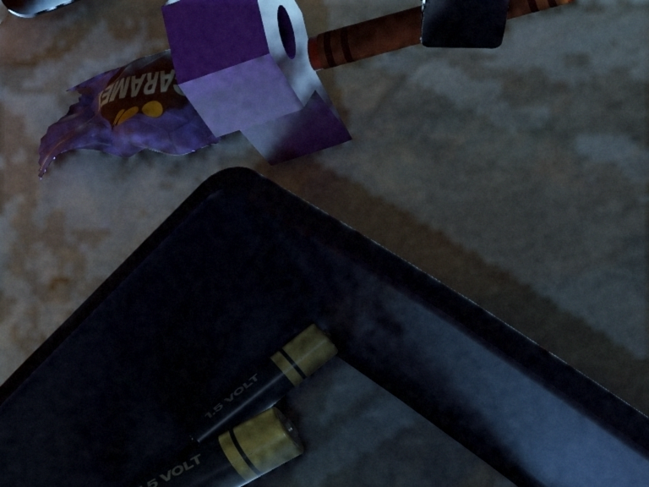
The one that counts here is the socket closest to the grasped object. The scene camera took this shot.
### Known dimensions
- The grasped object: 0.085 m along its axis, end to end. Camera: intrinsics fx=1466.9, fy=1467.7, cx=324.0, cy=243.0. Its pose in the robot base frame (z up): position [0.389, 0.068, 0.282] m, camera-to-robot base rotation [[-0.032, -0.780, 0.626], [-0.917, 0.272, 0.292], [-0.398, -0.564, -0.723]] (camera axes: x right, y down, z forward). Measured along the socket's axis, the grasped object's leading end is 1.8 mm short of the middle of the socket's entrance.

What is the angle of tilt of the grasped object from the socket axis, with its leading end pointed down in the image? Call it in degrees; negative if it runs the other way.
-3
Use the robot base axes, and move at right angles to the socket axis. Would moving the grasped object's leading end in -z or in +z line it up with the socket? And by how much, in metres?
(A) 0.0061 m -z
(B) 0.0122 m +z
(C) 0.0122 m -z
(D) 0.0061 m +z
B
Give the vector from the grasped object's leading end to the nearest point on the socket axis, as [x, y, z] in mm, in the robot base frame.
[-1.9, 0.0, 12.2]
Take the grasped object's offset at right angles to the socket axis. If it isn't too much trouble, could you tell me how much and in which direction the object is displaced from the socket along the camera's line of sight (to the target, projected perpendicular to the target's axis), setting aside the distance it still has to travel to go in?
9.4 mm away from the camera
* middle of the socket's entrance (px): (286, 31)
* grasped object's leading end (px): (310, 54)
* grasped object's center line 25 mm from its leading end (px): (396, 30)
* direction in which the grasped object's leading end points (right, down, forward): [-0.95, 0.23, 0.23]
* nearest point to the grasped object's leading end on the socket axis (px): (292, 29)
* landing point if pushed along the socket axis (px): (304, 56)
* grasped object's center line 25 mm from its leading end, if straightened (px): (394, 26)
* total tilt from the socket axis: 5 degrees
